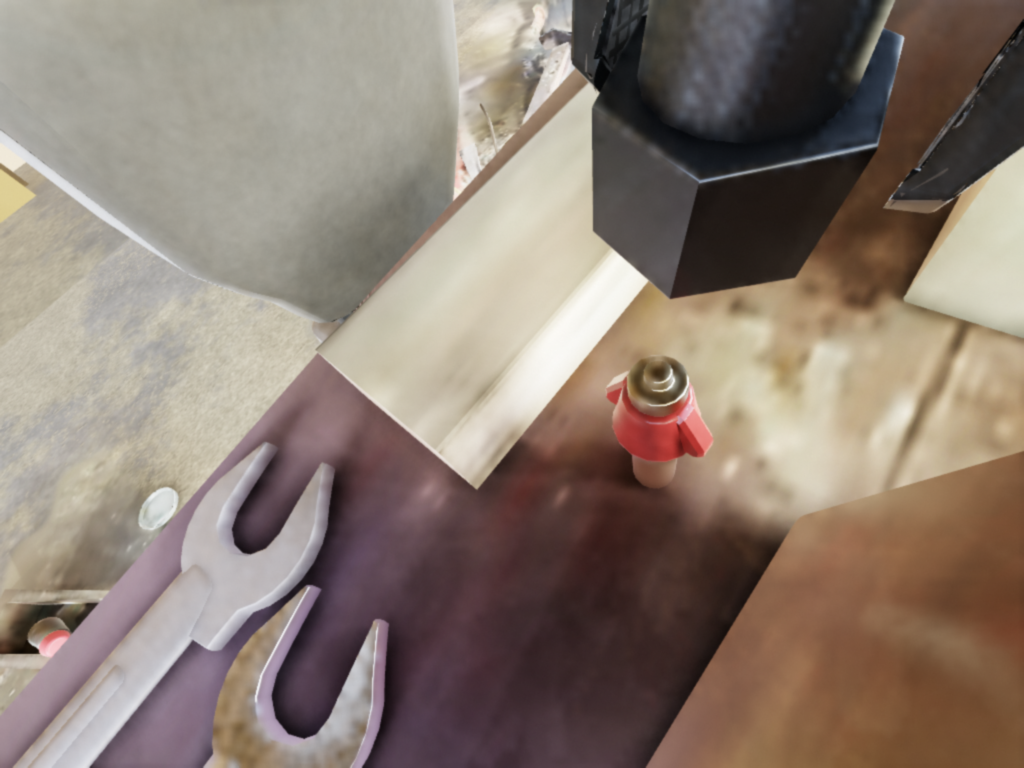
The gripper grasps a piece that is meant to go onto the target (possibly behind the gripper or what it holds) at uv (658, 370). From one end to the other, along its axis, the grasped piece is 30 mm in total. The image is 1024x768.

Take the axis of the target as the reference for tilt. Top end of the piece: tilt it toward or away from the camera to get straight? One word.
away
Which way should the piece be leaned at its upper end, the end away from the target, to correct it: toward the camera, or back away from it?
Back away from it
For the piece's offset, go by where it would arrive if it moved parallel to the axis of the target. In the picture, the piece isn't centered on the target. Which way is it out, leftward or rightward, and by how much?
Rightward, 4 mm
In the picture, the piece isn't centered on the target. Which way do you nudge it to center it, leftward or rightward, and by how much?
Leftward, 4 mm
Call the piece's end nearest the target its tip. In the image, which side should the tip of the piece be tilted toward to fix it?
Right
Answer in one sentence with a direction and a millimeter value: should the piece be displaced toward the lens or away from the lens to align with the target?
It should be displaced 1 mm toward the lens.
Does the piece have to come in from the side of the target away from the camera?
Yes
